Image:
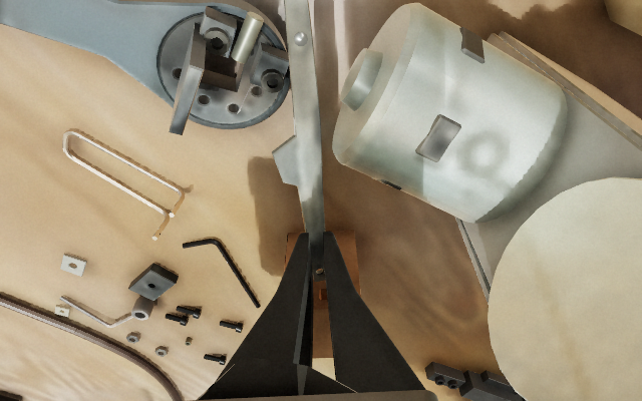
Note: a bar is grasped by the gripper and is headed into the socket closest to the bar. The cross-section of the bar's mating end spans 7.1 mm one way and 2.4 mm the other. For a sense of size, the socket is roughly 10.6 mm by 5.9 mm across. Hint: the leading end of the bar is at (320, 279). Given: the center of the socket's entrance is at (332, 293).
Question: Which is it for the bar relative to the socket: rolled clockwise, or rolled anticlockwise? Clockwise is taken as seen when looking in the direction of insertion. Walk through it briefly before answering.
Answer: Across its leading end, its midline runs from (313, 281) to (327, 277)
Matched to the socket, that would run from (313, 279) to (328, 278)
So it's rolled about 15° anticlockwise
Answer: Anticlockwise

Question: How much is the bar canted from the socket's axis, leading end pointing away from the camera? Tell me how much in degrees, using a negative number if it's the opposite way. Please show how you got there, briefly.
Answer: Leading end at (320, 279)
50 mm back along its center line: (309, 167)
If it were straight, that would be at (312, 166)
The difference has a component of 0.7 px nearer to the camera
At about 1.57 px/mm, that's 0.7 / 1.57 = 0.4 mm
Its rear end leans asin(0.4 / 50) = 0° that way
Answer: 0

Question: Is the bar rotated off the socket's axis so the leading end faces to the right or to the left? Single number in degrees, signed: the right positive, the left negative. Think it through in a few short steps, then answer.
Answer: Leading end at (320, 279)
50 mm back along its center line: (309, 167)
If it were straight, that would be at (312, 166)
The difference has a component of 3.3 px to the left
At about 3.13 px/mm, that's 3.3 / 3.13 = 1.1 mm
Its rear end leans asin(1.1 / 50) = 1° that way, so its leading end points to the right
Answer: 1

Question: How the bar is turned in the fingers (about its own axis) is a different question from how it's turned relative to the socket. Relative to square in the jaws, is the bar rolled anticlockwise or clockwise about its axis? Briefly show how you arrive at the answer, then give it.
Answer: Across its leading end, its midline runs from (313, 281) to (327, 277)
Square in the fingers, that would run from (313, 279) to (328, 278)
So it's rolled about 14° anticlockwise
Answer: Anticlockwise
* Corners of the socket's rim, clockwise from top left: (319, 288), (345, 287), (346, 299), (319, 300)
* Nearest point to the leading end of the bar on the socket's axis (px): (331, 281)
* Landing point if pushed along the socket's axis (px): (321, 291)
